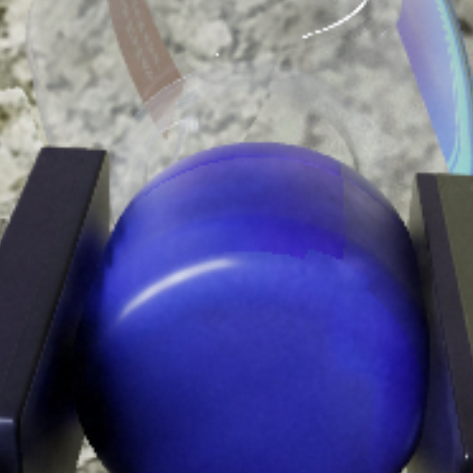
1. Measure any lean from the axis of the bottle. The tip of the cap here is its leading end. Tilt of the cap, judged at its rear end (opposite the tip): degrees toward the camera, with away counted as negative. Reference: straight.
-2°
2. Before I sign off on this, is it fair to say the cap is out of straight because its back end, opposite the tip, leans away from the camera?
Yes
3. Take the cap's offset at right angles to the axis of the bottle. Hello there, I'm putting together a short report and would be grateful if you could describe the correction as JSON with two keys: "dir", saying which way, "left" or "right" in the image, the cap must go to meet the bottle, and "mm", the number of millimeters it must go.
{"dir": "left", "mm": 1.9}
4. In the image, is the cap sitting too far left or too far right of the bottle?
Right
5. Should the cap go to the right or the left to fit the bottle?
It should go to the left.
